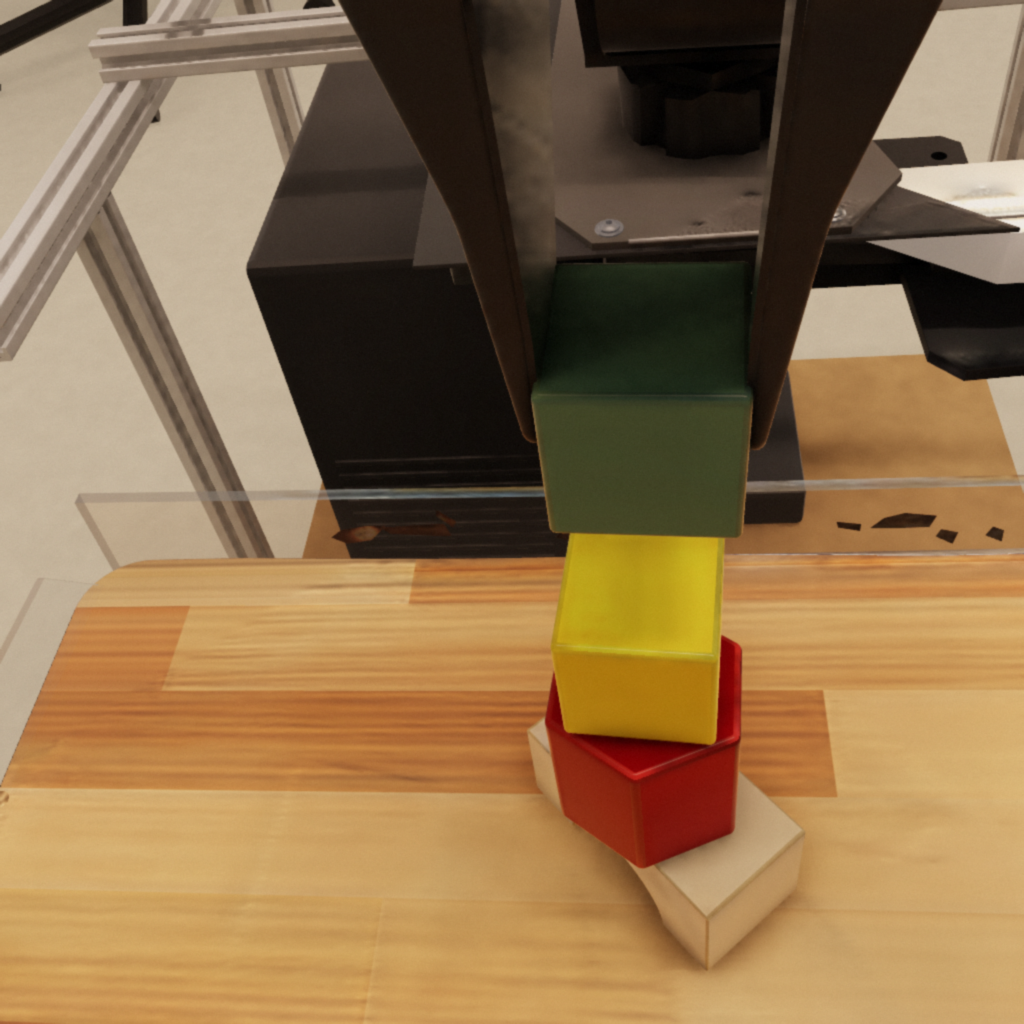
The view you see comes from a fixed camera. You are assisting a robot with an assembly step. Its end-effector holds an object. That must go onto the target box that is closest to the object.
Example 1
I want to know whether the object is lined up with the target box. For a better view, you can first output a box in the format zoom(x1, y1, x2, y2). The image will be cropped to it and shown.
zoom(430, 180, 990, 740)
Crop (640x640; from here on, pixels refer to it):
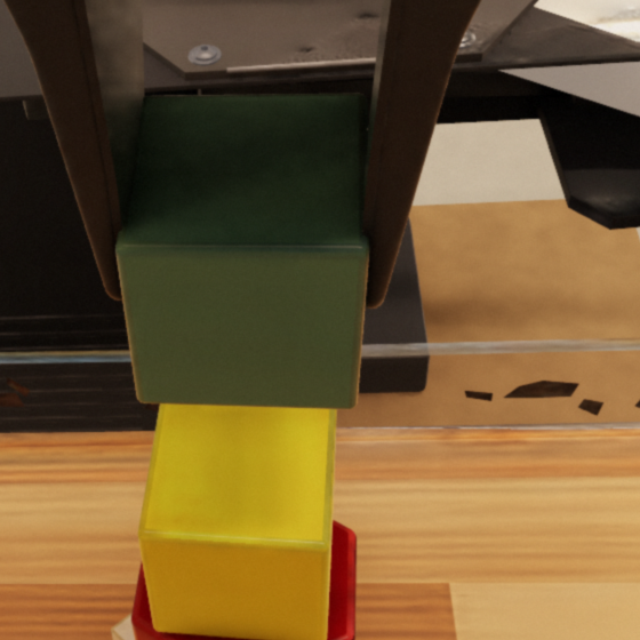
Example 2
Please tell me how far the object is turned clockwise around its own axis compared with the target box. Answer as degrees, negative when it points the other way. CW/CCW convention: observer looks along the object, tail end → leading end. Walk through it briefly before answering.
Across its leading end, its midline runs from [147, 326] to [356, 330]
Matched to the target box, that would run from [147, 323] to [356, 334]
So it's rolled about 2° counterclockwise
Final answer: -2
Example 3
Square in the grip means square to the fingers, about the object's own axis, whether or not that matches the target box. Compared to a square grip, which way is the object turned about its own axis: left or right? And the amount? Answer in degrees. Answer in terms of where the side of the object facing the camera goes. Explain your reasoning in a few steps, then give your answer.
Across its leading end, its midline runs from [147, 326] to [356, 330]
Square in the fingers, that would run from [147, 324] to [356, 332]
So it's rolled about 1° right
Final answer: right, 1°
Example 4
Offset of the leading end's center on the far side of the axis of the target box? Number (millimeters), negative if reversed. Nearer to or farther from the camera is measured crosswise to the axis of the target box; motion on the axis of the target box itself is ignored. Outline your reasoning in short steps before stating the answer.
Leading end at [250, 328], target box at [238, 462]
Gap along the axis ≈ 27.8 mm
Pushed straight on, it lands at [255, 452]
Its miss has a component of 9.5 px farther from the camera
Scale that way ≈ 5.05 px/mm
Offset = 9.5 / 5.05 = 1.9 mm
Final answer: 1.9
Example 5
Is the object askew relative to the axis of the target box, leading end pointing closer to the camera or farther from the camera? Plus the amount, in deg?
farther, 3°
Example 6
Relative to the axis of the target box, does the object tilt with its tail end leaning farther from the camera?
no
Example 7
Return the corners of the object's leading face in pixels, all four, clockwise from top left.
[157, 254], [356, 256], [357, 413], [136, 406]
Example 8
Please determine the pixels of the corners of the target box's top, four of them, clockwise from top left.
[160, 387], [336, 396], [327, 547], [134, 533]
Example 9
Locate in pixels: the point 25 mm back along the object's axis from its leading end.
[246, 196]
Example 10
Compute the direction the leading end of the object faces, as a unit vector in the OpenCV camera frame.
[0.12, 0.63, 0.77]
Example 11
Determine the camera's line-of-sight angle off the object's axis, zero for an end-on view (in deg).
41°
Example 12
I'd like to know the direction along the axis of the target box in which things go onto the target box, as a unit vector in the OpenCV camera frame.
[0.12, 0.67, 0.74]
